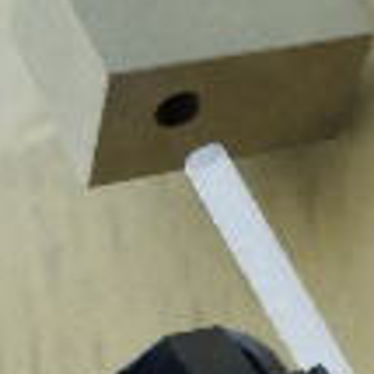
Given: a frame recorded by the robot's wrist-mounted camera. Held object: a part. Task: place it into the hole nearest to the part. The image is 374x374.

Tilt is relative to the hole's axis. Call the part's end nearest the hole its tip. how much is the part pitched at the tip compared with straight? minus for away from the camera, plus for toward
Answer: +4°

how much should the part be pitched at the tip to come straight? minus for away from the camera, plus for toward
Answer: -4°

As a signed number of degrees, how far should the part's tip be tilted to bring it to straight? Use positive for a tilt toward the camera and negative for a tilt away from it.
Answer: -4°

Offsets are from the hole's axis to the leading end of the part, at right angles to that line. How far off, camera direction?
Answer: 5.2 mm too close to the camera.

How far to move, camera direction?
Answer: 5.2 mm away from the camera.
